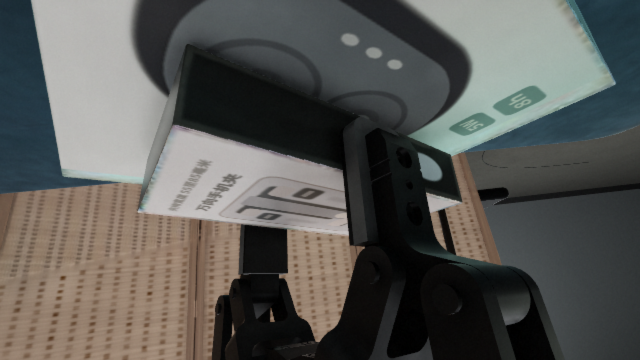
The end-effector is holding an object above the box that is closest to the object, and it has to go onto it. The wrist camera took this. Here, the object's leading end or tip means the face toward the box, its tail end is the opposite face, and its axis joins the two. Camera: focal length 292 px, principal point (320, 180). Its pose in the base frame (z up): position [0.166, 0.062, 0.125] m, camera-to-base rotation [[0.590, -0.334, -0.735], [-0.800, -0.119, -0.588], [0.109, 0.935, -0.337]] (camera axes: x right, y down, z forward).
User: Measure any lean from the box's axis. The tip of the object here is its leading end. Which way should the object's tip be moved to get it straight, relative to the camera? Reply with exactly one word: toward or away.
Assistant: toward

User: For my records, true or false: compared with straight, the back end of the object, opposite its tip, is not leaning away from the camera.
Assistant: True

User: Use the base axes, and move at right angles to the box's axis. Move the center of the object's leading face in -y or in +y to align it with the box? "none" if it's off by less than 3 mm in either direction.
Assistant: none

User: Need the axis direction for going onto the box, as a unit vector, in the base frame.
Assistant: [0.00, 0.00, -1.00]

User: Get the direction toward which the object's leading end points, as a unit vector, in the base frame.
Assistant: [0.00, -0.08, -1.00]

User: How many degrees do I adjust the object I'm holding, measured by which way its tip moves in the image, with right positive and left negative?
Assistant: -3°

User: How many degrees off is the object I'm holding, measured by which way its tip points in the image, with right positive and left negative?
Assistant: 3°

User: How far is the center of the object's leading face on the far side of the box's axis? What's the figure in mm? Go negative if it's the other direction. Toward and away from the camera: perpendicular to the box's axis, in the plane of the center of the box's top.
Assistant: 9.0

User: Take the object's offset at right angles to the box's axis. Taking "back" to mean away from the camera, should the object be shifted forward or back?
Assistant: forward

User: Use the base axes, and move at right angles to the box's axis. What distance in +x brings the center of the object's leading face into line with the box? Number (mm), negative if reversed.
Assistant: 10.3

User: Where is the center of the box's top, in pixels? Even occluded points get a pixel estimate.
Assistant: (314, 134)

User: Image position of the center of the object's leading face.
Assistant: (304, 157)

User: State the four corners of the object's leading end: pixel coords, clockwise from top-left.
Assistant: (187, 41), (452, 154), (348, 200), (144, 159)

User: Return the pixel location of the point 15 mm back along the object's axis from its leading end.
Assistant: (305, 189)

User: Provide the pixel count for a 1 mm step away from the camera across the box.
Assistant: 1.2

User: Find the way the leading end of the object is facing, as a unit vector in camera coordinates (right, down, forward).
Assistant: [-0.05, -0.92, 0.38]

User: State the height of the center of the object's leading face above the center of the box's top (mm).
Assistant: 5.6

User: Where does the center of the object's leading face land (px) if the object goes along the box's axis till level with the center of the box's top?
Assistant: (303, 145)
